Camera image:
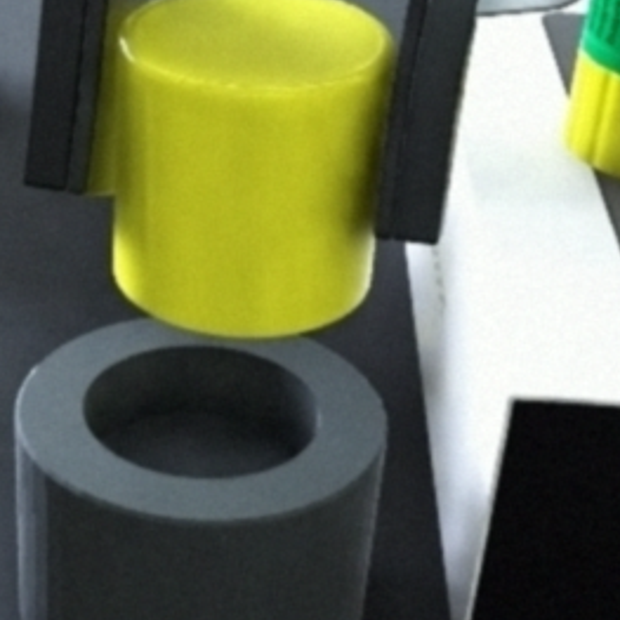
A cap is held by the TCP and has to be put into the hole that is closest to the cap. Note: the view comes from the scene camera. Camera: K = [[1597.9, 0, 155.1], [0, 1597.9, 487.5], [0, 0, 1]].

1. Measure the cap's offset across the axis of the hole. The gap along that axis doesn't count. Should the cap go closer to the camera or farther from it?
Farther

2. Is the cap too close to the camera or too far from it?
Too close

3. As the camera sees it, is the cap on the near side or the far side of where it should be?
the near side

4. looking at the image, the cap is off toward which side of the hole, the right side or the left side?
the right side
